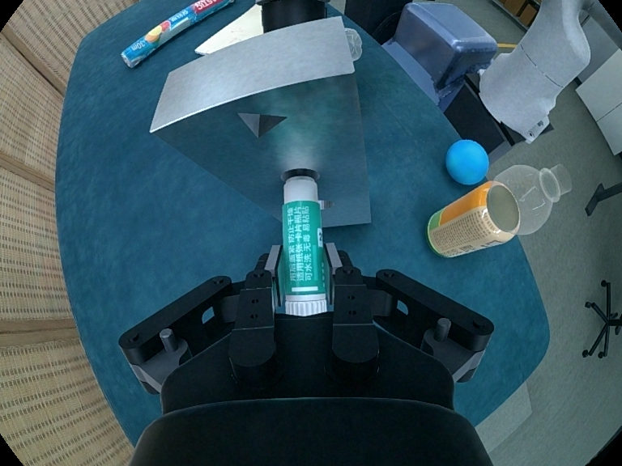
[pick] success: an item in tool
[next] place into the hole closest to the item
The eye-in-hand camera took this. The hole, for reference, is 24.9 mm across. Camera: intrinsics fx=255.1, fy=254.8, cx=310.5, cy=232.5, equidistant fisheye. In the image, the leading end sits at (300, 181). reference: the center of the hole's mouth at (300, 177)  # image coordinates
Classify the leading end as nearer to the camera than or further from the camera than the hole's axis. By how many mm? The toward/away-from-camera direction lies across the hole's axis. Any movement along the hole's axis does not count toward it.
Further, 4 mm

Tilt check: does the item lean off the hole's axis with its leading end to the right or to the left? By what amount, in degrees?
0 degrees

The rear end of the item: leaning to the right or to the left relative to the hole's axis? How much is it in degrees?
0 degrees
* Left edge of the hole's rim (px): (280, 177)
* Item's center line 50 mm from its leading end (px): (303, 258)
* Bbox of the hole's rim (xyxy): [280, 168, 319, 184]
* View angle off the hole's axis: 65 degrees
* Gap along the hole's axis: 1 mm
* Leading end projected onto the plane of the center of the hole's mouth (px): (300, 179)
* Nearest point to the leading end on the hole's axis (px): (300, 179)
